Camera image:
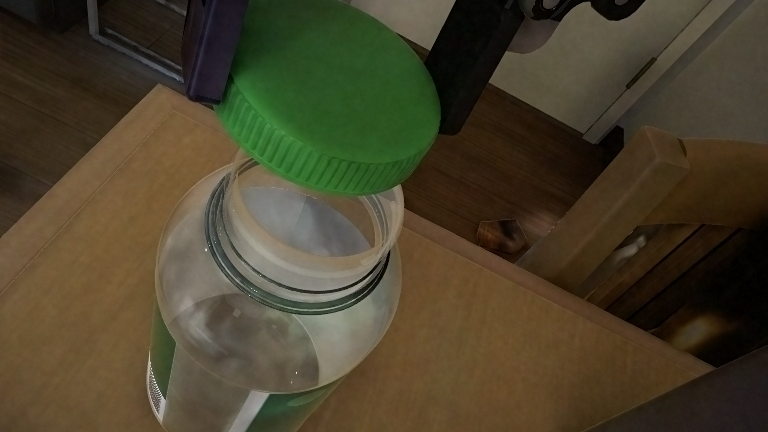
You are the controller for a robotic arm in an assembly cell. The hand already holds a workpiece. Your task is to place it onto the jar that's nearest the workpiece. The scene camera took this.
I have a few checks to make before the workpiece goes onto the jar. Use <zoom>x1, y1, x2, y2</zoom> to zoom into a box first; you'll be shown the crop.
<zoom>60, 0, 450, 390</zoom>
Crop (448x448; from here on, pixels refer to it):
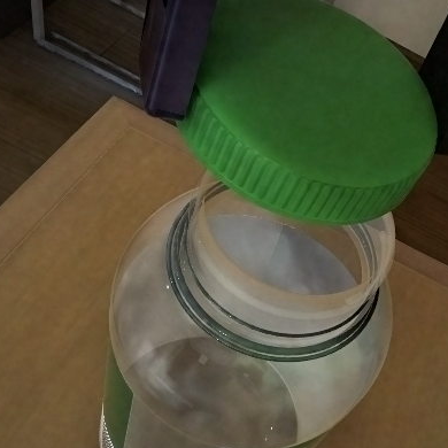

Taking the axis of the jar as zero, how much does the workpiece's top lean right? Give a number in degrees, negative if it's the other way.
4

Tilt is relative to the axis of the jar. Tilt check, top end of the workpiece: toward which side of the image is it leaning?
Right

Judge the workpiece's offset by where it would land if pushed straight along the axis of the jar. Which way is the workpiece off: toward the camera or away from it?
Away from the camera, 14 mm.

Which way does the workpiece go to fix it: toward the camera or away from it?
Toward the camera, 14 mm.
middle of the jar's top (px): (302, 211)
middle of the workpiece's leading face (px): (303, 116)
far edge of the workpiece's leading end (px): (334, 47)
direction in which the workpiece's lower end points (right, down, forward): [-0.43, 0.53, 0.74]
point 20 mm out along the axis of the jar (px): (328, 154)
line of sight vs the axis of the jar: 41°

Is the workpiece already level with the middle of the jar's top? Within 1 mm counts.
no
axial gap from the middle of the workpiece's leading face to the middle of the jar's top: 15 mm
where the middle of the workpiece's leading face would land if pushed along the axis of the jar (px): (287, 158)
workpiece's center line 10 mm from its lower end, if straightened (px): (315, 84)
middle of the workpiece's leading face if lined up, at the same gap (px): (320, 171)
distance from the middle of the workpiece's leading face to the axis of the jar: 16 mm
